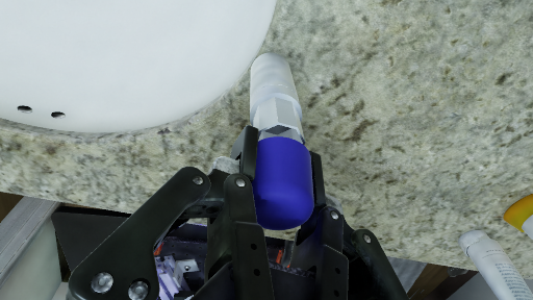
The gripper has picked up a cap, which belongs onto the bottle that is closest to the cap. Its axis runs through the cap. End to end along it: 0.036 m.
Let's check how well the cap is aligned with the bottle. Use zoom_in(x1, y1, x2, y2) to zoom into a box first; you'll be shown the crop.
zoom_in(190, 70, 360, 240)
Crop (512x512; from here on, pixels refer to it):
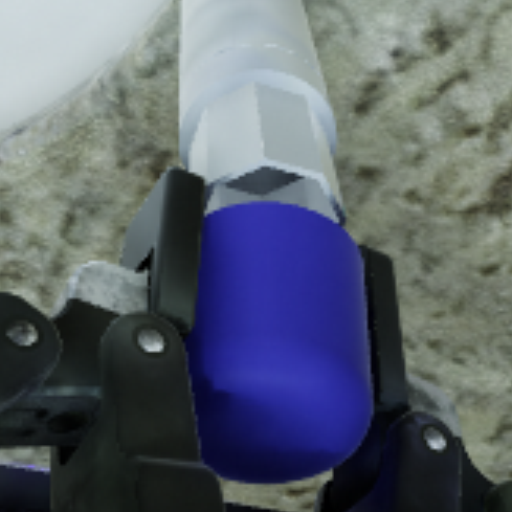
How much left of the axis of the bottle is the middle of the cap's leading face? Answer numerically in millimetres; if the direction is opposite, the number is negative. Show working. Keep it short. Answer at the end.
Leading end at [264, 273], bottle at [268, 226]
Gap along the axis ≈ 12.6 mm
Pushed straight on, it lands at [260, 234]
Its miss has a component of 8.7 px left
Scale that way ≈ 5.14 px/mm
Offset = 8.7 / 5.14 = 1.7 mm
=> 1.7
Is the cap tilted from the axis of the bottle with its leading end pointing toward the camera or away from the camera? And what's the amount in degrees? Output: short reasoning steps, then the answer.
Leading end at [264, 273]
30 mm back along its center line: [262, 410]
If it were straight, that would be at [275, 388]
The difference has a component of 22.6 px away from the camera
At about 4.48 px/mm, that's 22.6 / 4.48 = 5.0 mm
Its rear end leans asin(5.0 / 30) = 10° that way, so its leading end points toward the camera
=> toward, 10°
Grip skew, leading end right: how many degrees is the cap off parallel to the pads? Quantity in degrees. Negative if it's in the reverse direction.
-1
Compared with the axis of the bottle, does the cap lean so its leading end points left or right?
right
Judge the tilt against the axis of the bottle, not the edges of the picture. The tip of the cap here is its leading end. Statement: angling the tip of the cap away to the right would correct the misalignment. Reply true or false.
false
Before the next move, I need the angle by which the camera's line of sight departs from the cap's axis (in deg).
48°
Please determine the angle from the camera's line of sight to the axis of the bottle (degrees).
35°
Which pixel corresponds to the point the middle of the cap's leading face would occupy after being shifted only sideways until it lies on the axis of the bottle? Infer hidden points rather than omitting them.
[273, 264]
